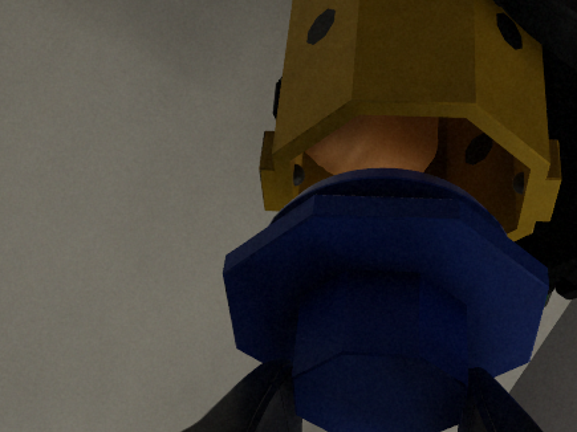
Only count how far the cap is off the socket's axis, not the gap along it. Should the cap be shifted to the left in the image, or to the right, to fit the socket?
It should be shifted to the right.
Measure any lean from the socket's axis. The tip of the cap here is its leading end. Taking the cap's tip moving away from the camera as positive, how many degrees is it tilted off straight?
4°
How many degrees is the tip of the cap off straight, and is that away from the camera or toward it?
4°, away from the camera
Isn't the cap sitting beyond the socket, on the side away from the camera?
No
